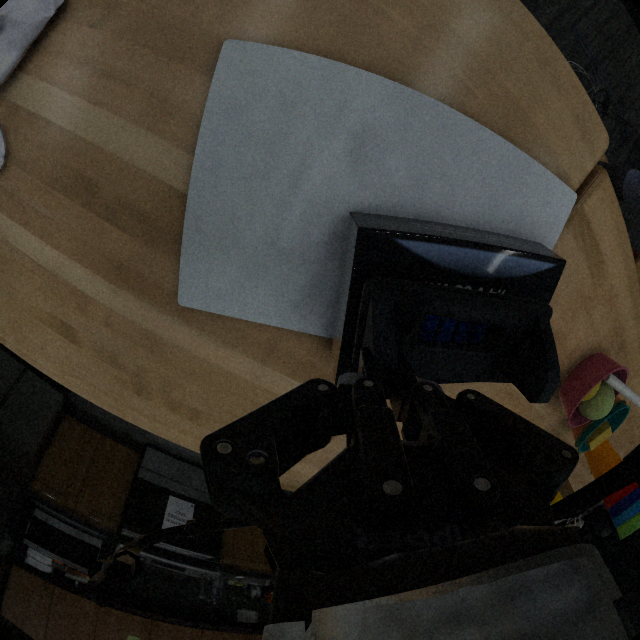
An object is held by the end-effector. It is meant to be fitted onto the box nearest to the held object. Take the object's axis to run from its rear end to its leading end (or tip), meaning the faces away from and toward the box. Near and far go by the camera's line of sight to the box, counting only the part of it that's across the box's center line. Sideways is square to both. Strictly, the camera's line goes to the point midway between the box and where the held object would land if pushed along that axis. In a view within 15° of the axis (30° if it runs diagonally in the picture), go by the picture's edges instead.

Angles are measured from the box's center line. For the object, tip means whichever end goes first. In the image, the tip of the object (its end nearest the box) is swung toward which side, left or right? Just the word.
right

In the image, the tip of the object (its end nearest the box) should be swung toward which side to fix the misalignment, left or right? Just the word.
left

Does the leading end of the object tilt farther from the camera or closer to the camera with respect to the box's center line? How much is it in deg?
Farther, 6°

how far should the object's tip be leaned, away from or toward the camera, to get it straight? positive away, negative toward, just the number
-6°

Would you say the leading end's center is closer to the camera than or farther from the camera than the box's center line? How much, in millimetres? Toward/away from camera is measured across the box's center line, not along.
Closer, 14.2 mm

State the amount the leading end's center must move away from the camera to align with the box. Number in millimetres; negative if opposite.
14.2
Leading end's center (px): (456, 332)
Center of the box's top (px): (459, 324)
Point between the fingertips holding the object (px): (379, 364)
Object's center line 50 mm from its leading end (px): (480, 385)
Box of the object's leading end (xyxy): [349, 273, 551, 376]
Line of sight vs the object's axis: 40°
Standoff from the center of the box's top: 18.9 mm
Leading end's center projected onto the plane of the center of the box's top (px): (446, 317)
